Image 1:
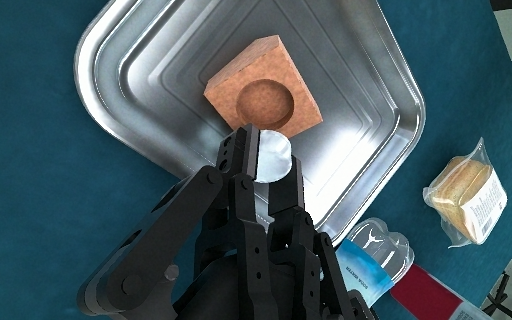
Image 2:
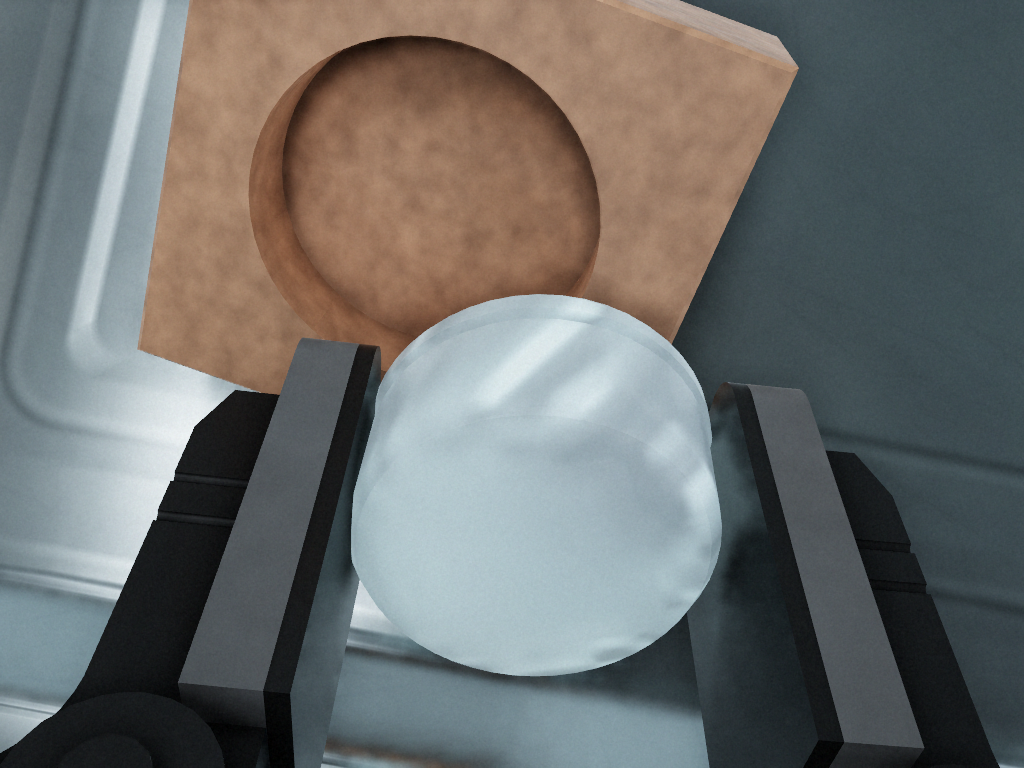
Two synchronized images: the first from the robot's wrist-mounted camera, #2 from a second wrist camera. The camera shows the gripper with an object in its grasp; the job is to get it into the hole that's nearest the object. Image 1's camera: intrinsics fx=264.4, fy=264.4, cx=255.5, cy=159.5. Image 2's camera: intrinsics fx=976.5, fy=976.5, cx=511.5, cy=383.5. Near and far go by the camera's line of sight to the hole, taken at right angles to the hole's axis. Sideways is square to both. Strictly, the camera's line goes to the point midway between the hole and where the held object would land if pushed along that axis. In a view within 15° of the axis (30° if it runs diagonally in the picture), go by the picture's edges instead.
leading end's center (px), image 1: x=265, y=148
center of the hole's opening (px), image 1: x=264, y=107
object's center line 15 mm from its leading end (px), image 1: x=265, y=166
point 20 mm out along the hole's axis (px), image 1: x=265, y=124
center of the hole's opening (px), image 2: x=421, y=221
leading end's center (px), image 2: x=538, y=436
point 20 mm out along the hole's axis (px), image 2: x=370, y=295
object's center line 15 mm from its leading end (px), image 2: x=539, y=545
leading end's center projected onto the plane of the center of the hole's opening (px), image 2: x=552, y=371
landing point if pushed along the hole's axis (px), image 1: x=265, y=135
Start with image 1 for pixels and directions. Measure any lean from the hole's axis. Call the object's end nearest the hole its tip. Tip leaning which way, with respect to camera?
Toward the camera.
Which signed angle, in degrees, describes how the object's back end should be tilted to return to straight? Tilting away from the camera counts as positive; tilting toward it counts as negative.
-9°
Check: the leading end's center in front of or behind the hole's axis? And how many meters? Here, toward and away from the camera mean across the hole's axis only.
behind, 0.0214 m
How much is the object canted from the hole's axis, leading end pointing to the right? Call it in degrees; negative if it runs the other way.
-1
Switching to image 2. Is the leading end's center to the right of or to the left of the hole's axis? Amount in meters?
right, 0.0188 m
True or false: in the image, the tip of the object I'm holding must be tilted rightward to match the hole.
True
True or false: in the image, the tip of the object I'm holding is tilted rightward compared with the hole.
False
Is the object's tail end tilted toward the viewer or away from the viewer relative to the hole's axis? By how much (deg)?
away, 4 degrees
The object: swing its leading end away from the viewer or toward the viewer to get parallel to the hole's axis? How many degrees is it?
away, 4 degrees
